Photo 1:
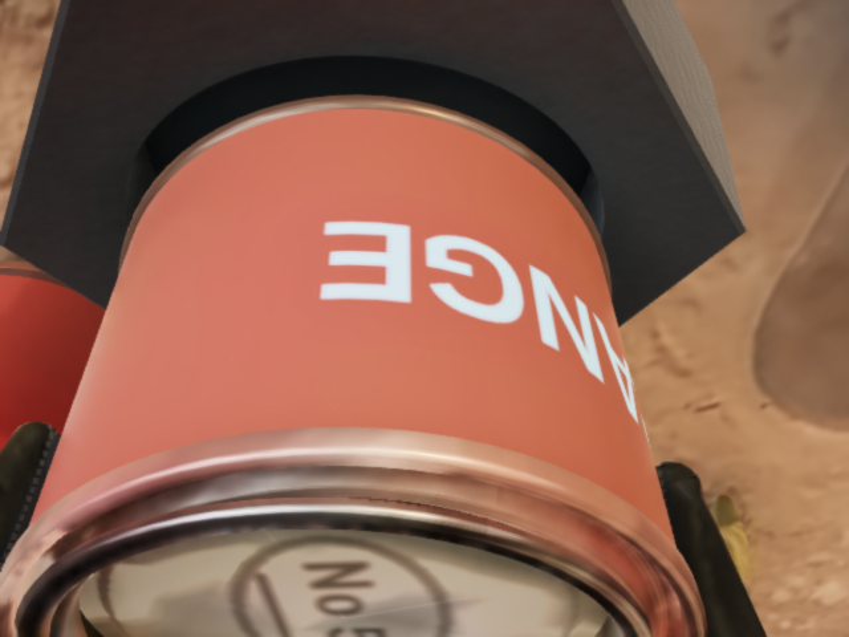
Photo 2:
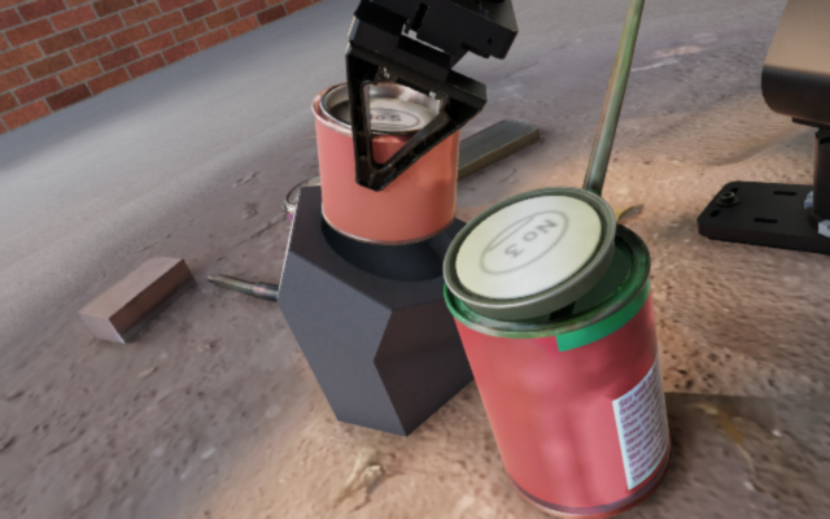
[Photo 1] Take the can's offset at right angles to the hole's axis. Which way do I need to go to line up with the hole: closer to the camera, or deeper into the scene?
Deeper into the scene.

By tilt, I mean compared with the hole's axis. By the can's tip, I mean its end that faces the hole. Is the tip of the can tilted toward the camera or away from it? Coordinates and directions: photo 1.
away
